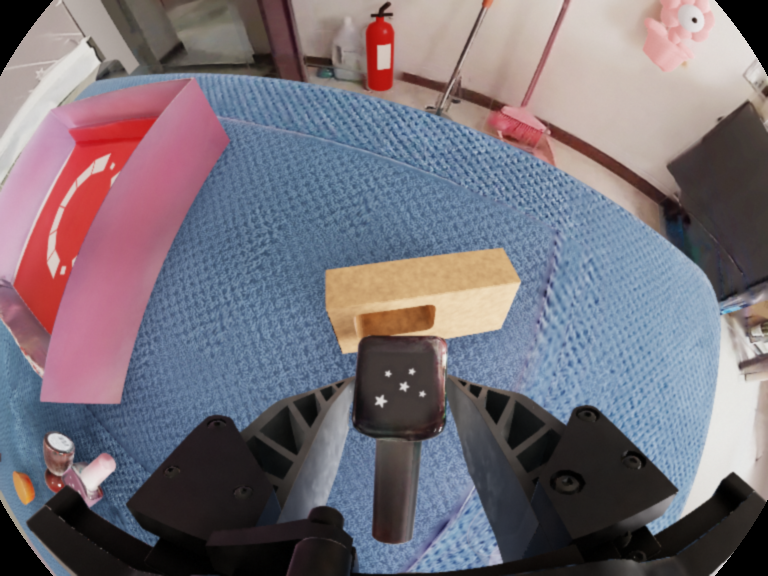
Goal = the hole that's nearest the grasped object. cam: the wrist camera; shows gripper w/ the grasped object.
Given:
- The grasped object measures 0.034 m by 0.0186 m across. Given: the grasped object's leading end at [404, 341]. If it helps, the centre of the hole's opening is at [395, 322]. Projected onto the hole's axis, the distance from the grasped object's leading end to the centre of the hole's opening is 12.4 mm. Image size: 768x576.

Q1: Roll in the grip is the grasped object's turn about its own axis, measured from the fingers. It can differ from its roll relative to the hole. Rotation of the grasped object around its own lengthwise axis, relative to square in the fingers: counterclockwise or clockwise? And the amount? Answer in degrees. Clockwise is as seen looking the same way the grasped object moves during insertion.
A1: 8 degrees counterclockwise
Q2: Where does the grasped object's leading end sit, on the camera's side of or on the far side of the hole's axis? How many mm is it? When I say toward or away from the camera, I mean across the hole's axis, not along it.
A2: 4.2 mm to the camera's side
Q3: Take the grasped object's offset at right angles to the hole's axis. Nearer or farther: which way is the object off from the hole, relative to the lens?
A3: Nearer
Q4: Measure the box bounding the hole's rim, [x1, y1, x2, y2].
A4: [351, 303, 436, 339]
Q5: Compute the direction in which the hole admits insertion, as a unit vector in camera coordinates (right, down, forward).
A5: [-0.13, -0.75, 0.64]
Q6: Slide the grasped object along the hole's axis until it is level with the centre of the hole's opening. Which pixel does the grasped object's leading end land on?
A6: [399, 316]
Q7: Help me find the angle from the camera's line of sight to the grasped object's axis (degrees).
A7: 74
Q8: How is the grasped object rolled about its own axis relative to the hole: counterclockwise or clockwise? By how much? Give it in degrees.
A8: 8 degrees counterclockwise
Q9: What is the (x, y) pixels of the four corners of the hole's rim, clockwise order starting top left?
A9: [351, 315], [436, 303], [433, 329], [358, 339]
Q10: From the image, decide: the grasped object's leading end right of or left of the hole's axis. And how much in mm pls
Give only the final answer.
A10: 2.2 mm right
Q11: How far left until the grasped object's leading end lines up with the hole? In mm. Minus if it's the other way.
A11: 2.2
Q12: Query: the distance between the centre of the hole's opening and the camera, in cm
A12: 13.1 cm
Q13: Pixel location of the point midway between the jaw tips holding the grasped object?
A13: [400, 381]
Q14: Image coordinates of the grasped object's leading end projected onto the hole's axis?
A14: [399, 347]
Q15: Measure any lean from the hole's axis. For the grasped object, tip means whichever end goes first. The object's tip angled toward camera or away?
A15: toward
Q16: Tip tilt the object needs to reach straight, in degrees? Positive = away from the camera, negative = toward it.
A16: +14°
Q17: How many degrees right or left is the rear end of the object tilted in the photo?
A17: 13° left.
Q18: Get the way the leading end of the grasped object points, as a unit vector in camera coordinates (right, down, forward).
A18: [0.06, -0.90, 0.43]
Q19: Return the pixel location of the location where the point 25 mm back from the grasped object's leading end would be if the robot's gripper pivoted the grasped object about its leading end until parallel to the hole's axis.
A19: [415, 400]
